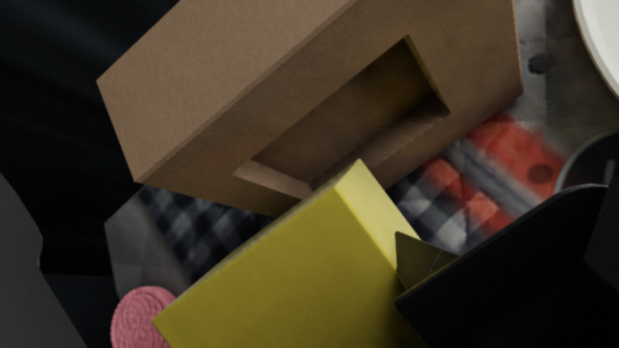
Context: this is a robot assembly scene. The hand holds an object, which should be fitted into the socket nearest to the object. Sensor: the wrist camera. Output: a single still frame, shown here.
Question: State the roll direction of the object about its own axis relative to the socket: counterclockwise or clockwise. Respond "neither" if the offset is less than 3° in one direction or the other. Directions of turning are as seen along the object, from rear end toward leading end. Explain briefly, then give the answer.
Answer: Across its leading end, its midline runs from (199, 278) to (350, 168)
Matched to the socket, that would run from (200, 278) to (350, 168)
So it's rolled about 1° clockwise
Final answer: neither

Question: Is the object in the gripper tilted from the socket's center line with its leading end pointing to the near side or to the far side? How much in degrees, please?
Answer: near side, 24°

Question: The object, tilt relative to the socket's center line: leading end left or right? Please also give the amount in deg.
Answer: left, 7°

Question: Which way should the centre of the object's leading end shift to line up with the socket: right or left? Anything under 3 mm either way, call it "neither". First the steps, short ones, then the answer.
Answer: Leading end at (271, 226), socket at (355, 139)
Gap along the axis ≈ 13.2 mm
Pushed straight in, it lands at (253, 190)
Its miss has a component of 113.6 px left
Scale that way ≈ 3.21 px/mm
Offset = 113.6 / 3.21 = 35.4 mm
Final answer: right

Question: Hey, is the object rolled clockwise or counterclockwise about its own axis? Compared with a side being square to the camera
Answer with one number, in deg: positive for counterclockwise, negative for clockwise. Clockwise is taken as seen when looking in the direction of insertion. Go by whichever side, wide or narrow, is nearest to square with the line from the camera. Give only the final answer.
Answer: 21
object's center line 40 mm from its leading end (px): (352, 335)
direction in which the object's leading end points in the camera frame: [-0.60, -0.80, 0.00]
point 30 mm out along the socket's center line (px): (406, 218)
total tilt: 25°
